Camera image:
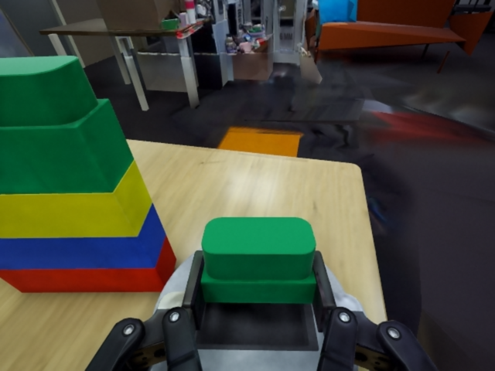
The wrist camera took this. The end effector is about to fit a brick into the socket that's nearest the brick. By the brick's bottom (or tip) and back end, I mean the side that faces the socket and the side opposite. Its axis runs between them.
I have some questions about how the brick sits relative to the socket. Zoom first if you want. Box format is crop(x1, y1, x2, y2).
crop(90, 121, 340, 371)
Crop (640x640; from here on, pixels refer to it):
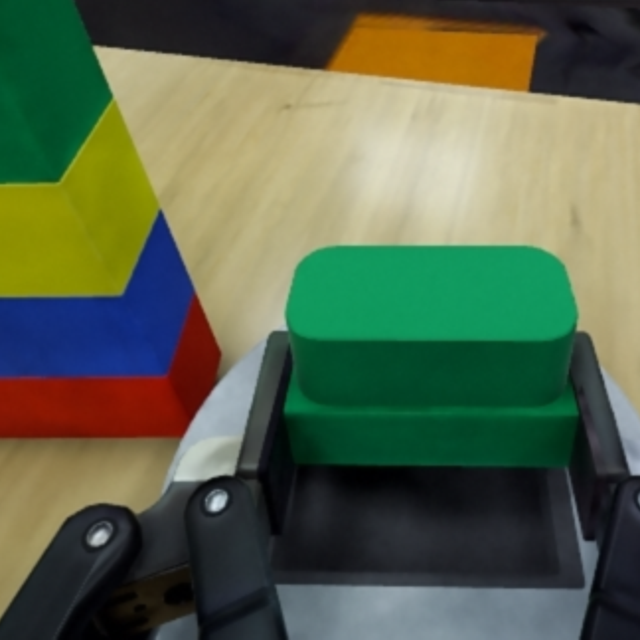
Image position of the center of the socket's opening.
(414, 492)
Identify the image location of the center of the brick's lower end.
(430, 405)
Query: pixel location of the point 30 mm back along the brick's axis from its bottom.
(430, 319)
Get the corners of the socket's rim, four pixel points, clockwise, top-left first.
(292, 424), (539, 425), (561, 575), (269, 570)
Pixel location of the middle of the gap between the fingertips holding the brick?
(429, 349)
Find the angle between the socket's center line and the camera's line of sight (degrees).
20.5°
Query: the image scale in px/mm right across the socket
4.1
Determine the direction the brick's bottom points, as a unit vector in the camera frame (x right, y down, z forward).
[0.03, 0.84, 0.54]
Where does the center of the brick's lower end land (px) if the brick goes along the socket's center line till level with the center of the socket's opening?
(430, 434)
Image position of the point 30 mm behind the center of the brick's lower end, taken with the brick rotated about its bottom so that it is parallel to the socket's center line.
(429, 336)
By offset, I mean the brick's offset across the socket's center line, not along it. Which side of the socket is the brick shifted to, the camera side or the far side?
The far side, 14.2 mm.
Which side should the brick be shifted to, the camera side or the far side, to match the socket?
The camera side, 14.2 mm.
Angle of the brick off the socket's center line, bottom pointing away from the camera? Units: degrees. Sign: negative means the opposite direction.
-8.6
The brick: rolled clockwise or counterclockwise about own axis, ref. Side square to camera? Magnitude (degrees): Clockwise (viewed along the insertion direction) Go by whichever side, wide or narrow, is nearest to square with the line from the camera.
Counterclockwise, 0.4°
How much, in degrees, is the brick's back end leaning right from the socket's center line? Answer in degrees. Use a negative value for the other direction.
0.5
